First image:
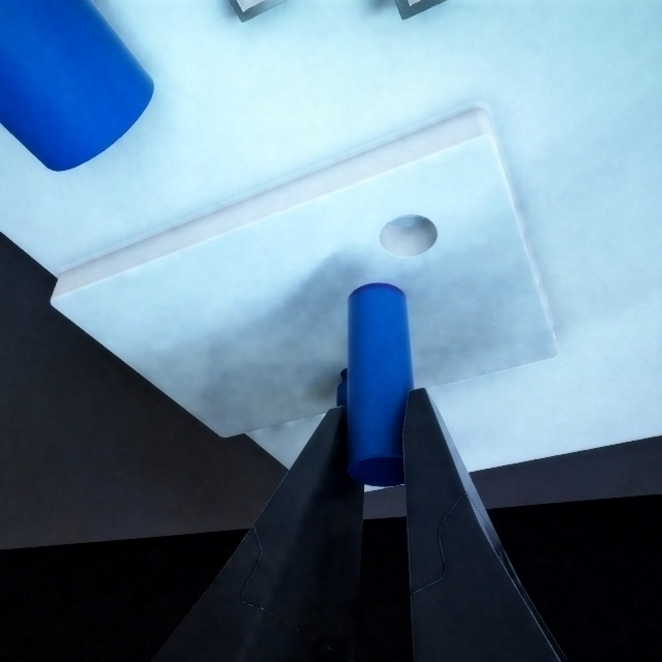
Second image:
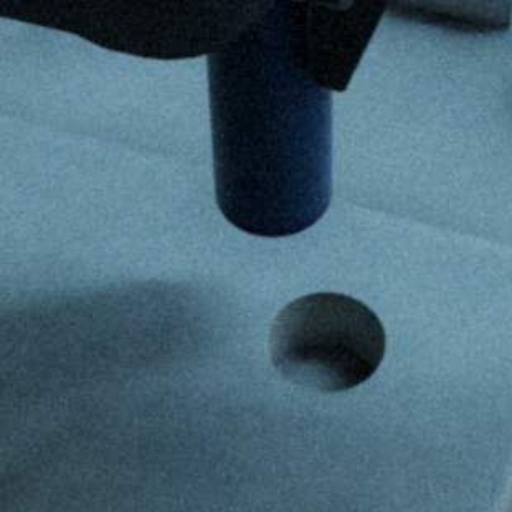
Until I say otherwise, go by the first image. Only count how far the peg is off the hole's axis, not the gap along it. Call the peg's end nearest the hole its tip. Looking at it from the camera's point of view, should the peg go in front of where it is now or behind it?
behind
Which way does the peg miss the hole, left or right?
left
